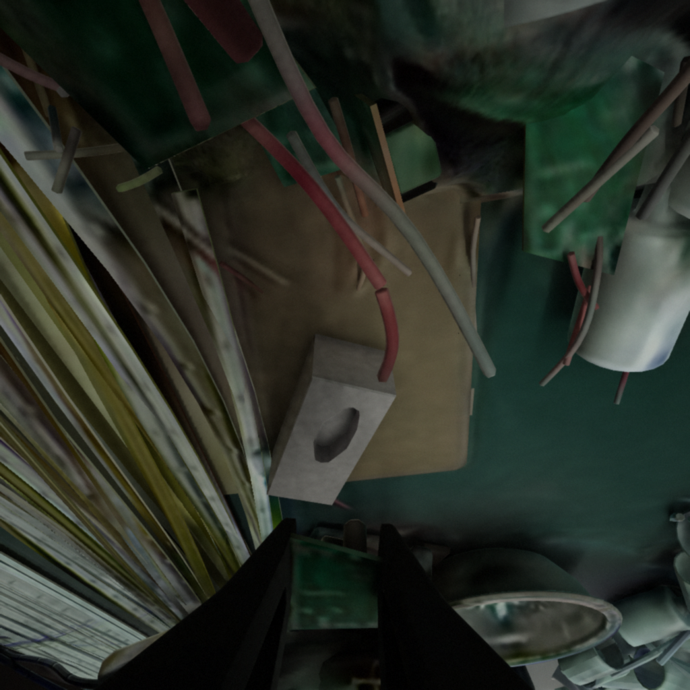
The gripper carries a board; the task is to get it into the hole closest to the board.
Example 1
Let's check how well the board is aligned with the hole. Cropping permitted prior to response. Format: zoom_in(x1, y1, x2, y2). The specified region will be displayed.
zoom_in(150, 320, 510, 680)
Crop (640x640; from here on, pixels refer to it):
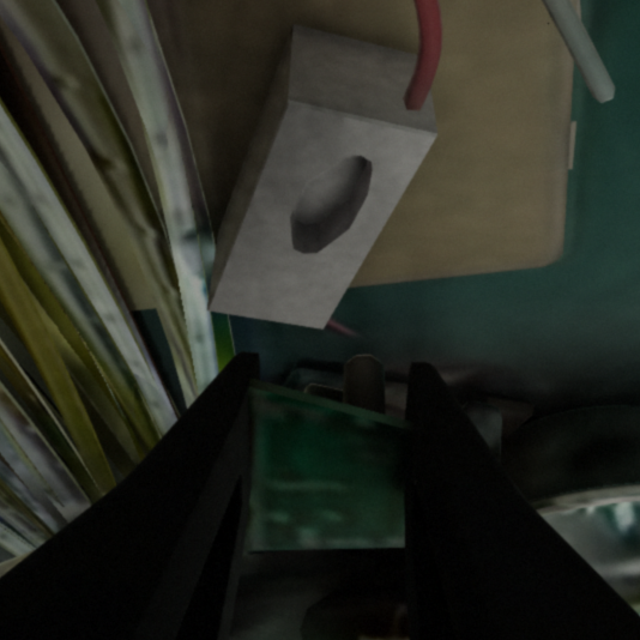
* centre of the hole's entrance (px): [327, 207]
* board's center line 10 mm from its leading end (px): [331, 478]
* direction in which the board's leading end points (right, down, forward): [-0.03, -0.51, 0.86]
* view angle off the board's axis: 58 deg
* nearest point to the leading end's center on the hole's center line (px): [326, 410]
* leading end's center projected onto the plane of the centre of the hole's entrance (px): [331, 206]

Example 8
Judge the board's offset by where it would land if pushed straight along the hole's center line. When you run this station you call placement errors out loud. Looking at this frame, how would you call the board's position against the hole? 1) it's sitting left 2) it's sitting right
2

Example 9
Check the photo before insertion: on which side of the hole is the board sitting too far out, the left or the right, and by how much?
The right, 1 mm

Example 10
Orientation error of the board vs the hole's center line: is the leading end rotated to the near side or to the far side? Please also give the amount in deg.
far side, 8 deg

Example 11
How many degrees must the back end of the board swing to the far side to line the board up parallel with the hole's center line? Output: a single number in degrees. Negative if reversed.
8
